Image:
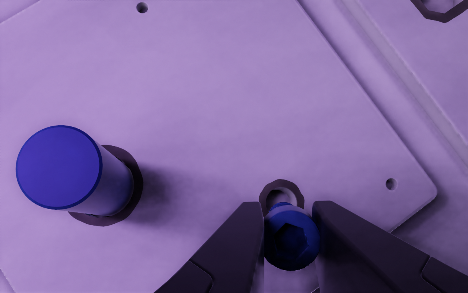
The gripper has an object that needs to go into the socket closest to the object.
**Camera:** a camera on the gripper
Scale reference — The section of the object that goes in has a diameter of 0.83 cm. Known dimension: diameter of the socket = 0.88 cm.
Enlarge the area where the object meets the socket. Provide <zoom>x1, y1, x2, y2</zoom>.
<zoom>230, 180, 330, 280</zoom>
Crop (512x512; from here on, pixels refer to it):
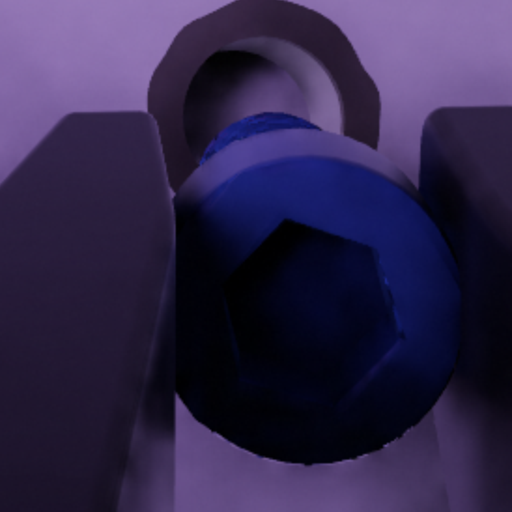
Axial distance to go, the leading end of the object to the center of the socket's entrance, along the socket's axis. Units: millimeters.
Unclear from nearly end-on: roughly 0 to 8 mm. A side view would settle it.
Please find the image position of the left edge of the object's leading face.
(192, 186)
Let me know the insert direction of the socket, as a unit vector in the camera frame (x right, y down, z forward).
[-0.07, 0.17, 0.98]
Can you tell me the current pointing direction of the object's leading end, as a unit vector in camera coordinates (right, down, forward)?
[0.05, -0.01, 1.00]
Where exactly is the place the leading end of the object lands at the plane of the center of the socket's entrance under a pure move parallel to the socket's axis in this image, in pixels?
(257, 190)
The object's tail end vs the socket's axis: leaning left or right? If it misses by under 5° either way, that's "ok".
left
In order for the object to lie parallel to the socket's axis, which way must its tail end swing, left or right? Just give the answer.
right
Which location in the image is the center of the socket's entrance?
(263, 117)
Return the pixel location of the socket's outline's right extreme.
(345, 118)
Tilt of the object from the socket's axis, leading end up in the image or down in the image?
up
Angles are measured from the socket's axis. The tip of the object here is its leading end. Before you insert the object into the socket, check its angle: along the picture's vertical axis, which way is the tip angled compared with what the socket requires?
Up
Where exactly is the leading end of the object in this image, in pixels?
(271, 188)
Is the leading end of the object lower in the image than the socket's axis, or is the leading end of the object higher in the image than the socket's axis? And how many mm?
lower, 3.9 mm
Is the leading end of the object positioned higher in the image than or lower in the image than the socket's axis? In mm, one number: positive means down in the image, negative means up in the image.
3.9
